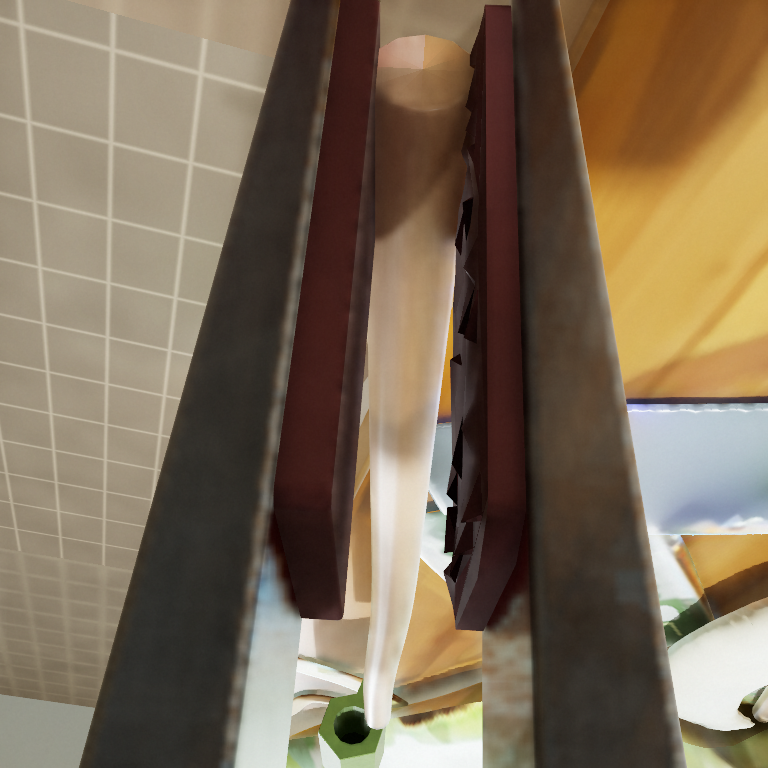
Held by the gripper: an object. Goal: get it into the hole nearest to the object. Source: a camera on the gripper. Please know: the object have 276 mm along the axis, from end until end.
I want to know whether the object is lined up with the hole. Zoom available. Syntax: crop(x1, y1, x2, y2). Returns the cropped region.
crop(280, 618, 430, 768)
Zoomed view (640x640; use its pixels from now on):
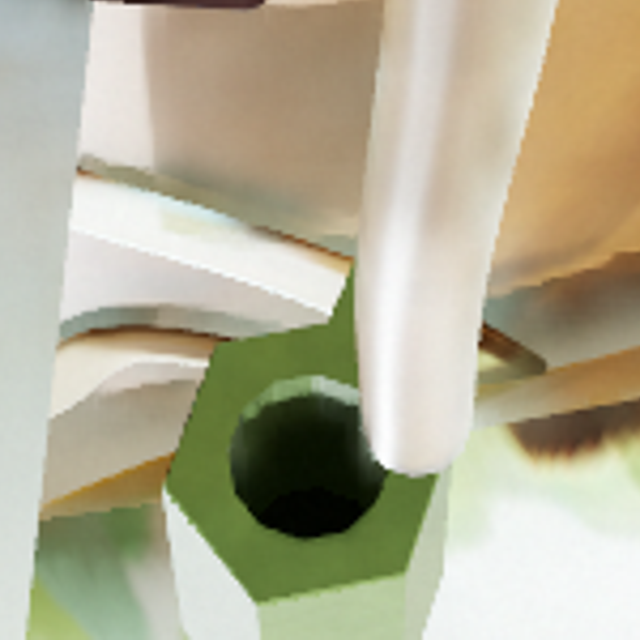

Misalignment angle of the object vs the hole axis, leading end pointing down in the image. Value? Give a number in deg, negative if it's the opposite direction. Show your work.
Leading end at (417, 418)
50 mm back along its center line: (425, 289)
If it were straight, that would be at (427, 218)
The difference has a component of 69.7 px down in the image
At about 14.15 px/mm, that's 69.7 / 14.15 = 4.9 mm
Its tail end leans asin(4.9 / 50) = 6° that way, so its leading end points up in the image
So: -6

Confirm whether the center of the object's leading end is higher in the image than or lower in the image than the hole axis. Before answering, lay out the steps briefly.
Leading end at (417, 418), hole at (309, 456)
Gap along the axis ≈ 23.4 mm
Pushed straight in, it lands at (413, 495)
Its miss has a component of 38.3 px down in the image
Scale that way ≈ 11.89 px/mm
Offset = 38.3 / 11.89 = 3.2 mm
So: Lower

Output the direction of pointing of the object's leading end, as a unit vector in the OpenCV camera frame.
[-0.02, 0.51, 0.86]
